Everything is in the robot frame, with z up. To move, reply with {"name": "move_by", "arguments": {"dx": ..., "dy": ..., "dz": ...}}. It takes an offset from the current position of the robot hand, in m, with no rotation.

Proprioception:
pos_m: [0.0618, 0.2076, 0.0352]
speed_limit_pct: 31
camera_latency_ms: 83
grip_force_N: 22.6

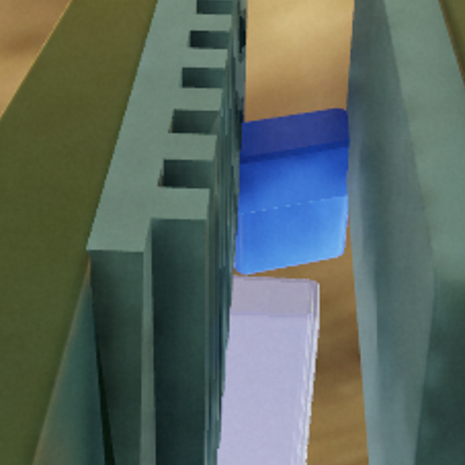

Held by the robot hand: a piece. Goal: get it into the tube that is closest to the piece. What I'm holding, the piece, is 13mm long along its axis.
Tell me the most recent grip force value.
22.6 N
